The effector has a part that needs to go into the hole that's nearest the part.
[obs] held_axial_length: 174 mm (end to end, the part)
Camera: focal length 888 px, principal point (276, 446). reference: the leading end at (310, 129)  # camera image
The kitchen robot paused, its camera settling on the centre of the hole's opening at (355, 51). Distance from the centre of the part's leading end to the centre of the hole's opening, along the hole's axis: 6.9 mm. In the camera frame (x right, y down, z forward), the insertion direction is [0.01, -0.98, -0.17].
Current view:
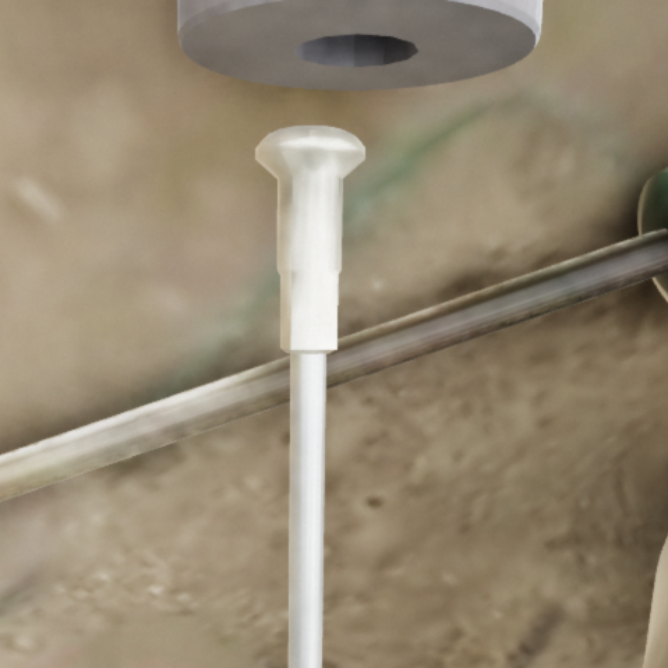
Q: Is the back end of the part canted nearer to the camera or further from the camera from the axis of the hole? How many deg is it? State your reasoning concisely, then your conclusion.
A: If it were straight, the part would be seen about 80° from end-on
It's seen about 80° from end-on
Its back end leans 80 - 80 = 0°
Answer: 0 deg
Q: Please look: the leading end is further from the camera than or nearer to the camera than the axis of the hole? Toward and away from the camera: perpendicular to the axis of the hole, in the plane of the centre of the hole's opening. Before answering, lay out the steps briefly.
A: Leading end at (310, 129), hole at (355, 51)
Gap along the axis ≈ 6.9 mm
Pushed straight in, it lands at (312, 41)
Its miss has a component of 10.7 px nearer to the camera
Scale that way ≈ 3.22 px/mm
Offset = 10.7 / 3.22 = 3.3 mm
Answer: nearer
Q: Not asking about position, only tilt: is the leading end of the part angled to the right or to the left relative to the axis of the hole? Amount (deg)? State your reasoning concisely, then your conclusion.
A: Leading end at (310, 129)
30 mm back along its center line: (307, 481)
If it were straight, that would be at (304, 480)
The difference has a component of 3.1 px to the right
At about 11.21 px/mm, that's 3.1 / 11.21 = 0.3 mm
Its back end leans asin(0.3 / 30) = 1° that way, so its leading end points to the left
Answer: 1 deg left
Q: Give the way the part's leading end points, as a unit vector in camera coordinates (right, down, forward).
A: [0.00, -0.99, -0.16]
